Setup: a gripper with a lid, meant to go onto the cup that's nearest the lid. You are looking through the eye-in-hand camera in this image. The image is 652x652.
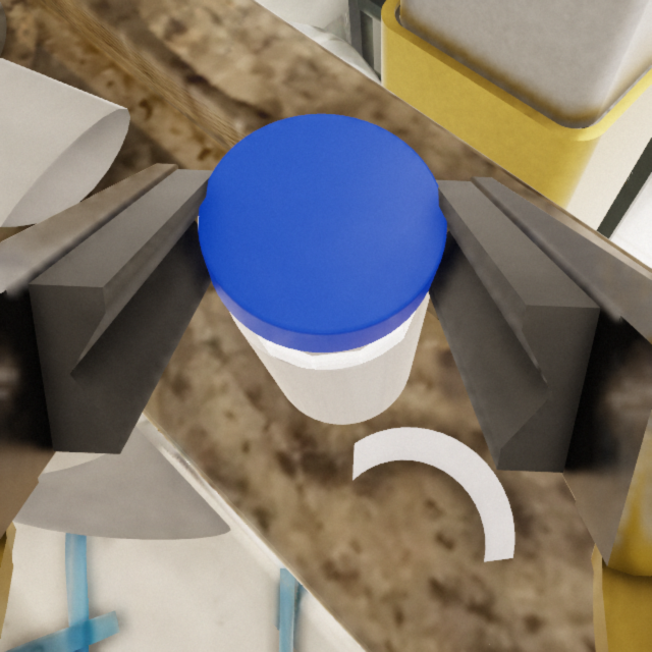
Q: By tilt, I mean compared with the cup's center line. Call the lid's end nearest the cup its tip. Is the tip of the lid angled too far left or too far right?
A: Too far left

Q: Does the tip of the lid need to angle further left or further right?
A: Further right

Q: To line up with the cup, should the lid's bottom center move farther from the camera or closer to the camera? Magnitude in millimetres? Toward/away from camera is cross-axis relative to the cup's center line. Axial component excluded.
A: Closer, 2 mm

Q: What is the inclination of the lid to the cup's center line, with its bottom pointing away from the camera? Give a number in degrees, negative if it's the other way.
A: 4

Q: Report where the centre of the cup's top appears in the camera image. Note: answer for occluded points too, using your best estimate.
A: (327, 273)

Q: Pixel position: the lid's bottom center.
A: (322, 241)

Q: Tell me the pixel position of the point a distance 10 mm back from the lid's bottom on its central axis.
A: (322, 216)

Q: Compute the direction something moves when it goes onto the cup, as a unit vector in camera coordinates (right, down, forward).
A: [0.08, 0.38, 0.92]

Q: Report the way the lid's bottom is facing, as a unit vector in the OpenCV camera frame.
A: [-0.02, 0.34, 0.94]

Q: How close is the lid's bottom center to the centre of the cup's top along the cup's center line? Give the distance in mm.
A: 10 mm

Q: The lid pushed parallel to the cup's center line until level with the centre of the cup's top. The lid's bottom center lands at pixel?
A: (326, 266)
